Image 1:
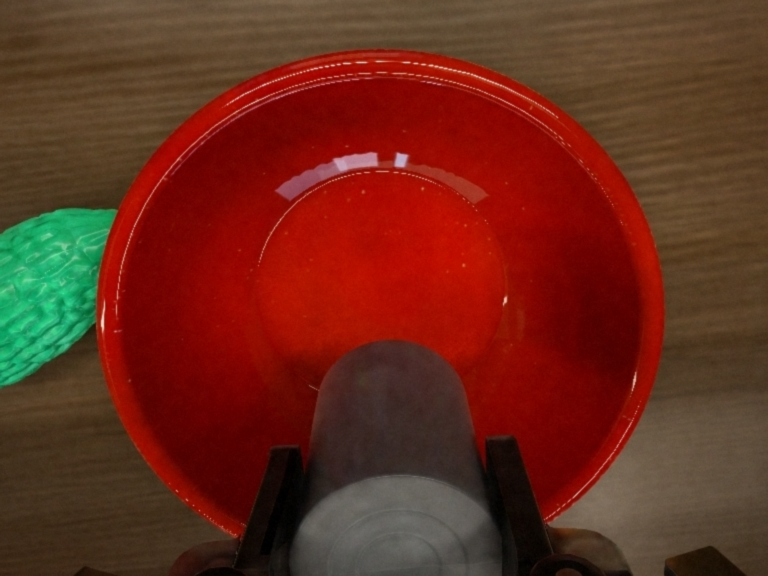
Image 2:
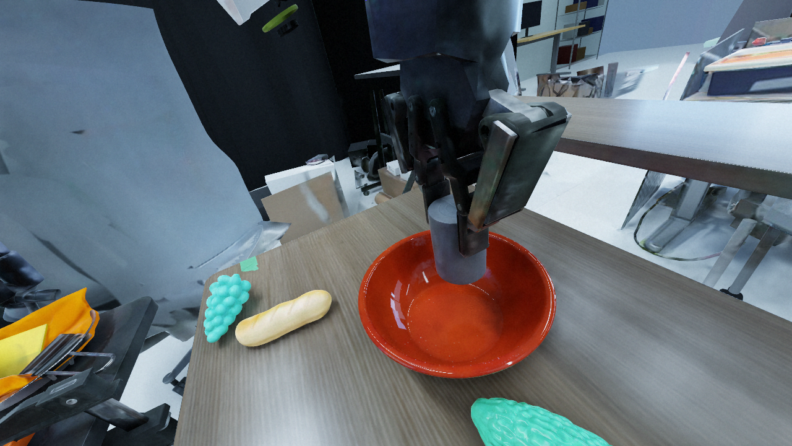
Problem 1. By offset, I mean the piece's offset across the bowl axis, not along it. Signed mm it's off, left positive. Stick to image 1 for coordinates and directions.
-2.8 mm

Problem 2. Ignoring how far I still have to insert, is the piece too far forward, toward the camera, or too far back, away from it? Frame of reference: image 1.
It's too far back.

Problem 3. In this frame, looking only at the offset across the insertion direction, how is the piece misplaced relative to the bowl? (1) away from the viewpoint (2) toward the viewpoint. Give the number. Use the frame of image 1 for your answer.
1
